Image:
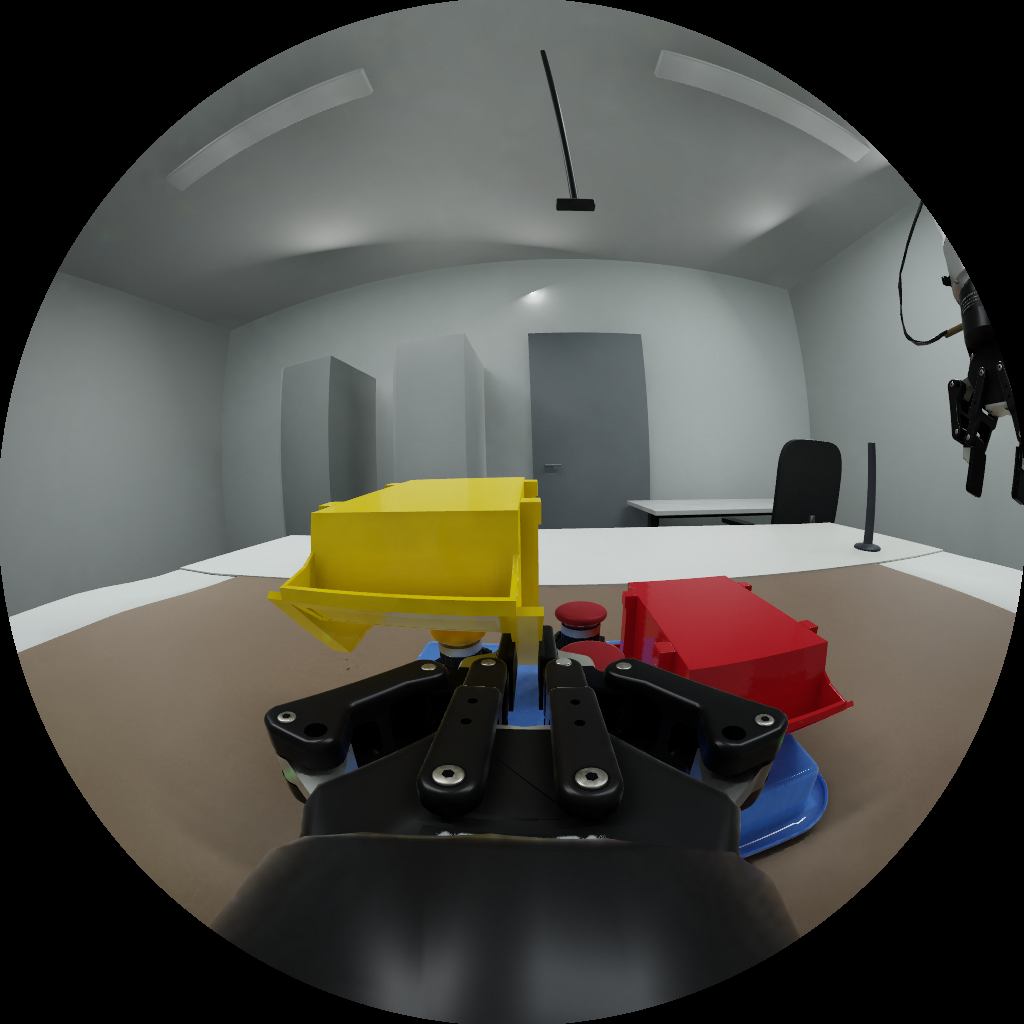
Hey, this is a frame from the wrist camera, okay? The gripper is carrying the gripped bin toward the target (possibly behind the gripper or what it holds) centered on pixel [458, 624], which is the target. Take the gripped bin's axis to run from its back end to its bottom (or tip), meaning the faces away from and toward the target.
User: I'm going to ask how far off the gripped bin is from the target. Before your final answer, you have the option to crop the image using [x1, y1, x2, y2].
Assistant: [260, 420, 620, 780]
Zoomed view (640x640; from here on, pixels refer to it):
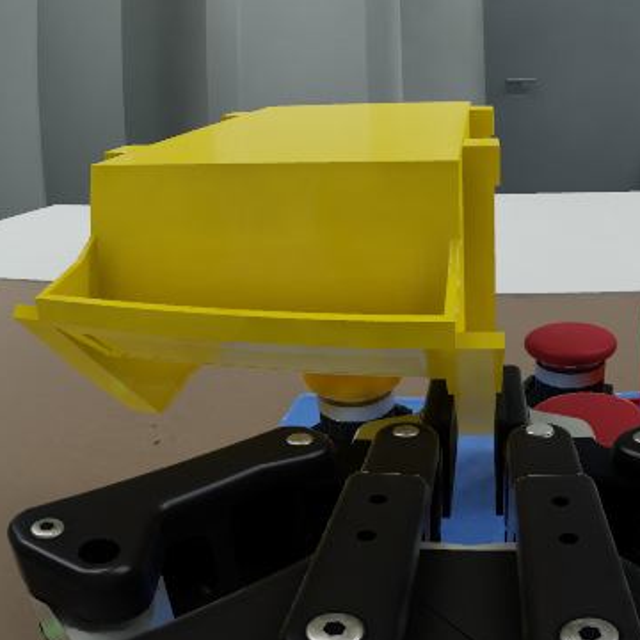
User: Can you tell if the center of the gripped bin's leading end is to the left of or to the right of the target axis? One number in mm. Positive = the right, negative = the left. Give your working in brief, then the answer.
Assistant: Bottom at (347, 325), target at (352, 363)
Gap along the axis ≈ 17.1 mm
Pushed straight on, it lands at (351, 366)
Its miss has a component of 1.3 px to the left
Scale that way ≈ 2.59 px/mm
Offset = 1.3 / 2.59 = 0.5 mm
=> -0.5
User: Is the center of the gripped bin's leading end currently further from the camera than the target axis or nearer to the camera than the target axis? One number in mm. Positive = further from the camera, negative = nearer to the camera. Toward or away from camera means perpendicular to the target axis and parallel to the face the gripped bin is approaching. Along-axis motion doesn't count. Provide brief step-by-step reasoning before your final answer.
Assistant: Bottom at (347, 325), target at (352, 363)
Gap along the axis ≈ 17.1 mm
Pushed straight on, it lands at (351, 366)
Its miss has a component of 2.6 px nearer to the camera
Scale that way ≈ 1.05 px/mm
Offset = 2.6 / 1.05 = 2.5 mm
=> -2.5
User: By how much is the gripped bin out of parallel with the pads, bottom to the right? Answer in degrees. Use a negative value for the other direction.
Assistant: 0
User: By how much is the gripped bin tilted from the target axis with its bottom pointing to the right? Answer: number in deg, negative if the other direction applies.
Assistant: 0
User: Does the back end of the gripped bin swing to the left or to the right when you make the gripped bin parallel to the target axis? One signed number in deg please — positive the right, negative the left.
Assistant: 0
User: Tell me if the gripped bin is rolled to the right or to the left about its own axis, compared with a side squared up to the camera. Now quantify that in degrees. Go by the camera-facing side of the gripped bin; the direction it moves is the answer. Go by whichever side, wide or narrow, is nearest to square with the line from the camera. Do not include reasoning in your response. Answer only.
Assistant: left, 14°
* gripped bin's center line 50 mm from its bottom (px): (338, 196)
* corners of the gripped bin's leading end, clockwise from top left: (269, 260), (492, 262), (498, 438), (128, 411)
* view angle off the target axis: 66°
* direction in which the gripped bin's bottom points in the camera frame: [0.02, 0.98, 0.19]
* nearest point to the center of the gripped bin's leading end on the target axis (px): (348, 322)
